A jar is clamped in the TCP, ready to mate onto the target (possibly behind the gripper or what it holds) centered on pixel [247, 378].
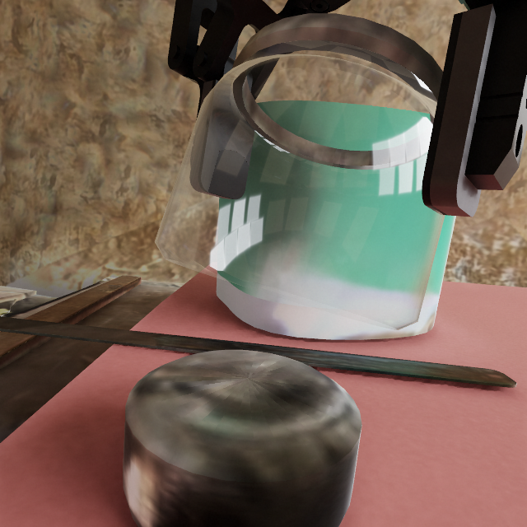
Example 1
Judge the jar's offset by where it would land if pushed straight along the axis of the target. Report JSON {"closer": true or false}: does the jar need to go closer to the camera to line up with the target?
{"closer": false}
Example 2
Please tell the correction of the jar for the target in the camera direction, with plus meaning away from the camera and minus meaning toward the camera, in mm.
+1.2 mm
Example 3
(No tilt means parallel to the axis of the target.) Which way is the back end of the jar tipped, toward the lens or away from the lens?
Away from the lens
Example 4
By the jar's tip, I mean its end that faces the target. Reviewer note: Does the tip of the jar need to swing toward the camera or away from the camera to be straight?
The tip needs to swing 14° away from the camera.
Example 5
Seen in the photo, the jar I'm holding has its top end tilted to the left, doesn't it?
No
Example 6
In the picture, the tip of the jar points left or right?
left
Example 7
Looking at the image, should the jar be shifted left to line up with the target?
Yes
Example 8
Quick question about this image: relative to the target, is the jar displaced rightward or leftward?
It's displaced rightward.
